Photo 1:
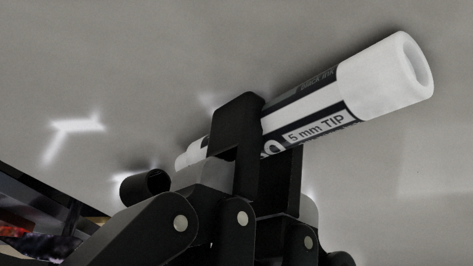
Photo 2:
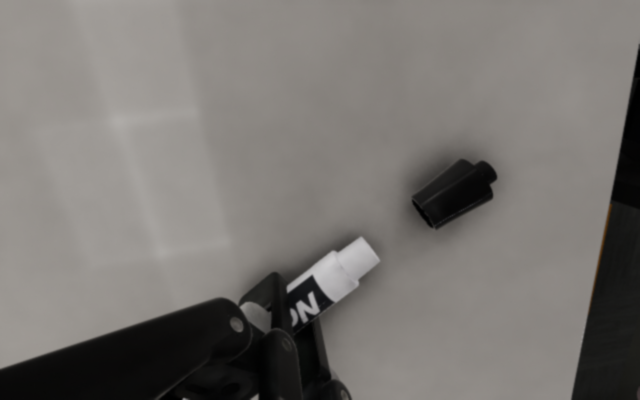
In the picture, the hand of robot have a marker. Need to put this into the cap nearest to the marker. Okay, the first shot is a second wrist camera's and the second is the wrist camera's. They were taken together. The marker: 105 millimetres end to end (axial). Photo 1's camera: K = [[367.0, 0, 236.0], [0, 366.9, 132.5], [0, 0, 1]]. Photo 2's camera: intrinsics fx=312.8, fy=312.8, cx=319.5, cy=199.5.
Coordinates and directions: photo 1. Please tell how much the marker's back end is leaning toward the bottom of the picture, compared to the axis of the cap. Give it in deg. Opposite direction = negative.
-2
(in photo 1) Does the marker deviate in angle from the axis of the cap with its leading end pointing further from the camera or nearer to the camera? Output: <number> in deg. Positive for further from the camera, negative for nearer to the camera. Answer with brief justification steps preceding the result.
Leading end at (186, 167)
50 mm back along its center line: (263, 132)
If it were straight, that would be at (269, 134)
The difference has a component of 5.0 px nearer to the camera
At about 1.66 px/mm, that's 5.0 / 1.66 = 3.0 mm
Its back end leans asin(3.0 / 50) = 3° that way, so its leading end points further from the camera
So: 3
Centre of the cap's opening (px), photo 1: (158, 183)
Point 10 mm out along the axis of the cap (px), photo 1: (170, 179)
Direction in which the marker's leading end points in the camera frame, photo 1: [-0.65, 0.31, 0.70]
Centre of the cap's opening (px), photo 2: (422, 213)
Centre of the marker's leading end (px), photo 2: (370, 248)
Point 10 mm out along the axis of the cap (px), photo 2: (399, 228)
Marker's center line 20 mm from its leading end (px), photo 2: (330, 279)
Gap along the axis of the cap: 23.7 mm
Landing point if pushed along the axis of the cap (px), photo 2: (421, 214)
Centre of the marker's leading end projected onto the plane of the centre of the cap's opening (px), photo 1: (157, 178)
